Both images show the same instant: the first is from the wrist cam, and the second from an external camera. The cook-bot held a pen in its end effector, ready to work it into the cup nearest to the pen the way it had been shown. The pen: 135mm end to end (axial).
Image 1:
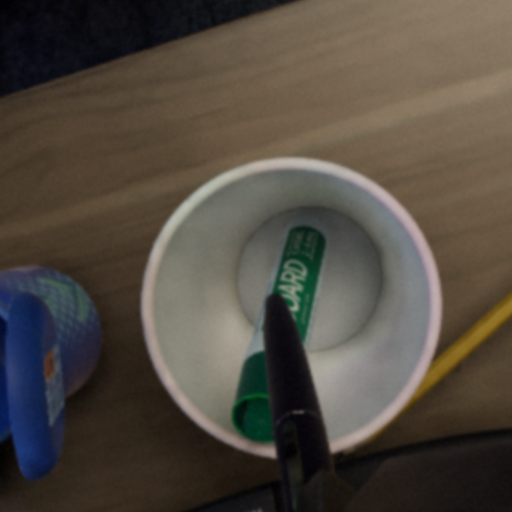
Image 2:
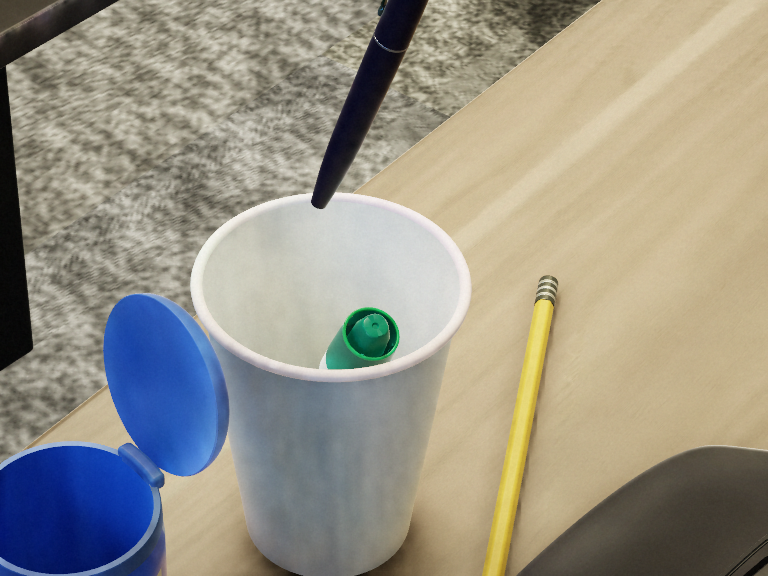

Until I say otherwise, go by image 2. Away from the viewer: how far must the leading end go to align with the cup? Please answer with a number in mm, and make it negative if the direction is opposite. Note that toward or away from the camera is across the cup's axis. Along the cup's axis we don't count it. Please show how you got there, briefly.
Leading end at (318, 202), cup at (332, 279)
Gap along the axis ≈ 27.7 mm
Pushed straight in, it lands at (317, 271)
Its miss has a component of 7.7 px away from the viewer
Scale that way ≈ 2.05 px/mm
Offset = 7.7 / 2.05 = 3.8 mm
=> -3.8
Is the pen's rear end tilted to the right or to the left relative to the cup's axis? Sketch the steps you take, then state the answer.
Leading end at (318, 202)
50 mm back along its center line: (368, 89)
If it were straight, that would be at (321, 69)
The difference has a component of 47.8 px to the right
At about 3.42 px/mm, that's 47.8 / 3.42 = 14.0 mm
Its rear end leans asin(14.0 / 50) = 16° that way, so its leading end points to the left
=> right
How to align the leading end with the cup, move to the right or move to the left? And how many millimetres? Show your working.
Leading end at (318, 202), cup at (332, 279)
Gap along the axis ≈ 27.7 mm
Pushed straight in, it lands at (317, 271)
Its miss has a component of 15.1 px to the left
Scale that way ≈ 3.16 px/mm
Offset = 15.1 / 3.16 = 4.8 mm
=> right, 4.8 mm
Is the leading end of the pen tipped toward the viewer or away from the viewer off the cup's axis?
away
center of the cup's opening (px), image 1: (288, 310)
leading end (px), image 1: (275, 301)
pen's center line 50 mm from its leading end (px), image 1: (291, 387)
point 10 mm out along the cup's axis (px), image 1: (286, 315)
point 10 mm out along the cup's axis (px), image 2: (333, 255)
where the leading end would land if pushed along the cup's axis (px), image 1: (283, 290)
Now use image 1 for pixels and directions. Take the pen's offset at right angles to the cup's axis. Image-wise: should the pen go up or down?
Down
